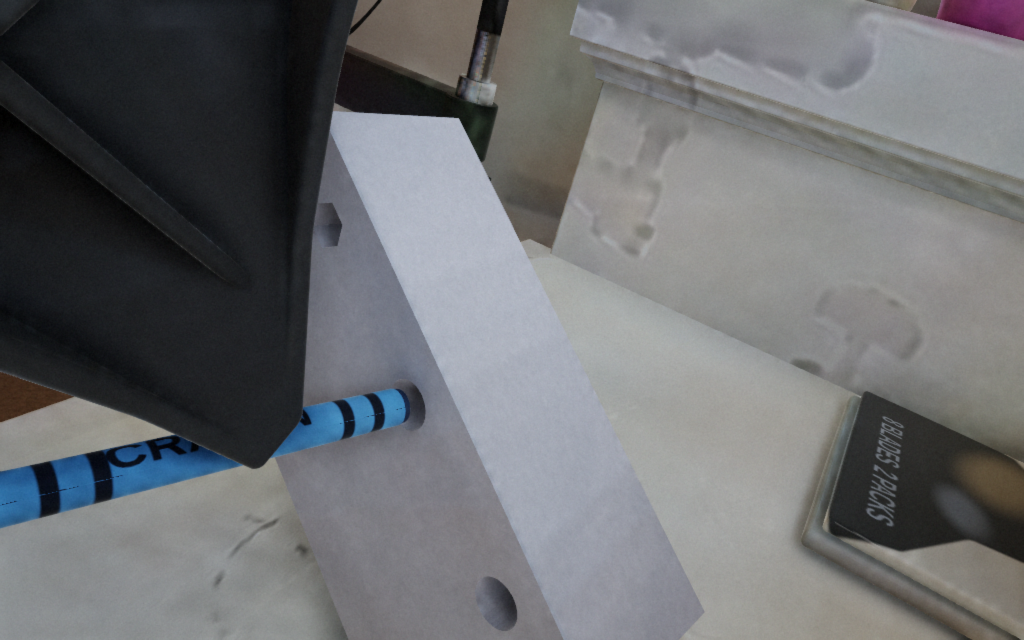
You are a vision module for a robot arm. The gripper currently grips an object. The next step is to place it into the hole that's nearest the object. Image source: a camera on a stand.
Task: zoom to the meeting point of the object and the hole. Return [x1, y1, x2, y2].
[260, 290, 450, 480]
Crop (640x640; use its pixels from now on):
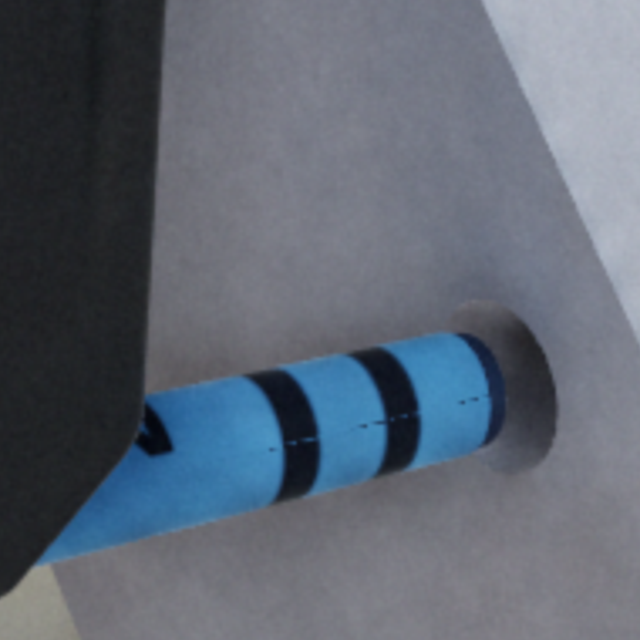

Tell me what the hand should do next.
Swing the object's tail end 5° toward the bottom of the picture and 2° toward the viewer, pivoting on its leading end. Then push it straight in.

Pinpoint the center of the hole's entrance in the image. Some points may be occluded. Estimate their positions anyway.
[495, 387]

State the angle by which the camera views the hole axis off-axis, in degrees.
52°

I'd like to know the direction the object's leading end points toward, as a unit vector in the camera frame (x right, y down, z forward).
[0.70, -0.11, 0.70]

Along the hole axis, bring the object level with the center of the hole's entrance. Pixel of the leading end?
[498, 380]

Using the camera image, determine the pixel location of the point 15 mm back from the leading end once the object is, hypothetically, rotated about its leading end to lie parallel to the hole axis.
[278, 455]

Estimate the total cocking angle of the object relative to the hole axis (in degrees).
5°
